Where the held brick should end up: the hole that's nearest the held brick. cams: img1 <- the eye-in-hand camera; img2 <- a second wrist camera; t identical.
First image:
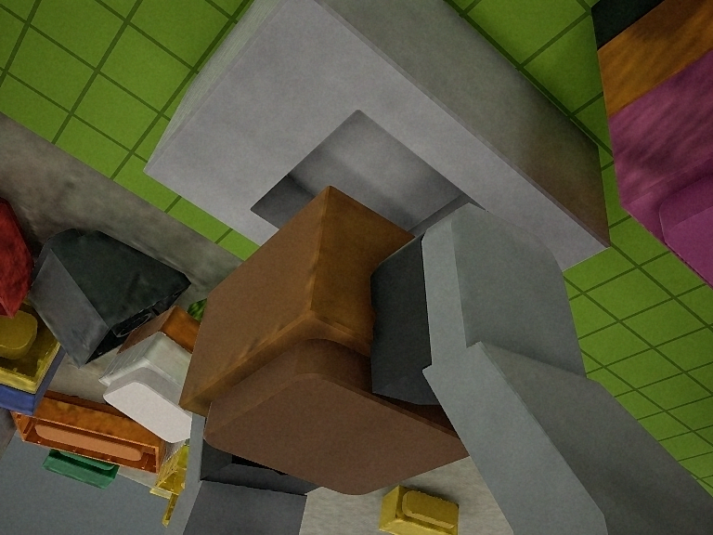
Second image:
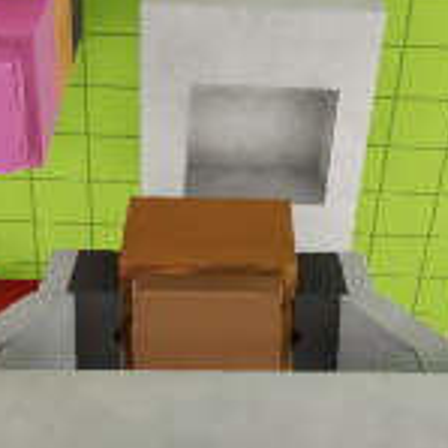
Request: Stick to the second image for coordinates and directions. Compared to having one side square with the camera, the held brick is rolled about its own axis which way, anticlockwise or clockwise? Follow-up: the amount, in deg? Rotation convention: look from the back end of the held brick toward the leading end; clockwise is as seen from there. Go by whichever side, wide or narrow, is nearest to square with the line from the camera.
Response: 0.9° anticlockwise

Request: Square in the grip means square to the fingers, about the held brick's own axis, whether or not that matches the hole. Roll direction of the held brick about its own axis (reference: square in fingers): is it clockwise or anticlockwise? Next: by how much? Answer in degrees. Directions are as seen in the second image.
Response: 0.3° clockwise

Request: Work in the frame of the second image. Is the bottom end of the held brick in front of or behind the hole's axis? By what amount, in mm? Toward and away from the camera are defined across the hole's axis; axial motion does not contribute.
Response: 6.1 mm behind

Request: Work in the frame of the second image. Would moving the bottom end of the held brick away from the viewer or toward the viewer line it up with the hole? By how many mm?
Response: 6.1 mm toward

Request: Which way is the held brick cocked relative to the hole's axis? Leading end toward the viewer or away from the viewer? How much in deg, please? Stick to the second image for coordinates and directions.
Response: 4.6° away

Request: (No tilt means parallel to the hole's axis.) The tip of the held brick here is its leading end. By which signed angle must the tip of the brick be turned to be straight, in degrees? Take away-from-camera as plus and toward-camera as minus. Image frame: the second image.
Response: -4.6°

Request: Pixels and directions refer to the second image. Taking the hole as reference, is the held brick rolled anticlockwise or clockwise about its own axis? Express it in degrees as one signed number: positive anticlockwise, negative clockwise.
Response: 1.4

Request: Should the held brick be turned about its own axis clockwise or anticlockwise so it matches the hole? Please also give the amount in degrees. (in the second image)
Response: 1.4° clockwise

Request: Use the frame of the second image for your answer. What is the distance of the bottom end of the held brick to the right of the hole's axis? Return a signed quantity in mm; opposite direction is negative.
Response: -10.7

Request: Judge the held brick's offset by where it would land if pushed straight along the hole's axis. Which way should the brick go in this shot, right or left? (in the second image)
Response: It should go right.
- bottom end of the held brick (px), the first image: (353,292)
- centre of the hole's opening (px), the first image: (369,214)
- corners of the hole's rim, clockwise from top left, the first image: (248,209), (357,108), (497,219), (378,294)
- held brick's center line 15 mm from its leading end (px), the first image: (343,383)
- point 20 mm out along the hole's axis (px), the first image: (353,296)
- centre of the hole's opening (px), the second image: (258,147)
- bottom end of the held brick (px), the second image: (209,260)
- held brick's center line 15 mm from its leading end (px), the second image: (207,315)
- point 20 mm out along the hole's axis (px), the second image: (261,207)
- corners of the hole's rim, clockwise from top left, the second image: (186,83), (339,89), (324,206), (183,200)
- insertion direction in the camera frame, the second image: [0.01, -0.48, 0.88]
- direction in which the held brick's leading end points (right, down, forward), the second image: [0.01, -0.41, 0.91]
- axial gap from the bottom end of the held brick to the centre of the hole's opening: 29.0 mm
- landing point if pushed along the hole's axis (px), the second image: (211,168)
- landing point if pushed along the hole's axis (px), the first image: (378,165)
